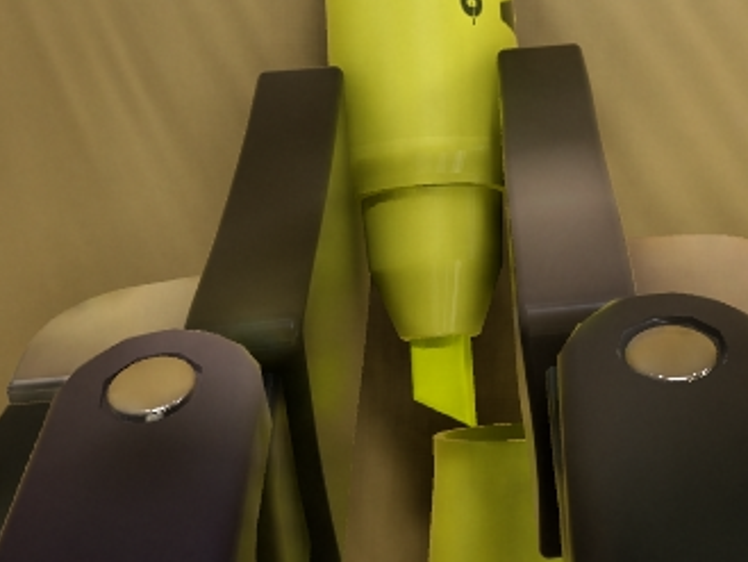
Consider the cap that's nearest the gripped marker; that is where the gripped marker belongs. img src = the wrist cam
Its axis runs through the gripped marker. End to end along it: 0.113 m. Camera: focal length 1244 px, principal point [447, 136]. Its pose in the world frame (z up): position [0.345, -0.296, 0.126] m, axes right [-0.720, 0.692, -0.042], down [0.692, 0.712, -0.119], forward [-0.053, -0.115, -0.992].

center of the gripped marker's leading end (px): [456, 427]
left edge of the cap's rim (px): [442, 435]
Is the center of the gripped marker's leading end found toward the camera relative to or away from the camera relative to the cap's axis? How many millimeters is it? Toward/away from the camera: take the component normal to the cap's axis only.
toward, 9.6 mm
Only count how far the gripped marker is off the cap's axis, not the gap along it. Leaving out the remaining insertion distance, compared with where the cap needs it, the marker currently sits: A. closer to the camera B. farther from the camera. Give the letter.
A
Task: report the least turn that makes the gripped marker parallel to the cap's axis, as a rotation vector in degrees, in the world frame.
[-3, 3, -1]
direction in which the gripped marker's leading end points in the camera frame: [0.06, 0.98, -0.20]
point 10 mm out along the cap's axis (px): [506, 321]
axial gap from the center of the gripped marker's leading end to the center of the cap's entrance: 1.7 mm
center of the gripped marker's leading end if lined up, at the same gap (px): [512, 412]
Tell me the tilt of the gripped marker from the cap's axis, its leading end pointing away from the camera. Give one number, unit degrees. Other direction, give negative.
-5
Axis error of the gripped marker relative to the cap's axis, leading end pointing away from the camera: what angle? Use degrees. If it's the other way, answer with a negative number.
-5
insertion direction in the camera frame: [0.06, 0.99, -0.13]
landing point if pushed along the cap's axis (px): [458, 447]
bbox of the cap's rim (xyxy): [442, 423, 584, 440]
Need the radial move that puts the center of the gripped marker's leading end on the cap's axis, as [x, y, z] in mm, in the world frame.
[-3.6, 3.1, -9.7]
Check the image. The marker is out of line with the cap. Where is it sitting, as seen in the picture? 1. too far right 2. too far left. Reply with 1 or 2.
2
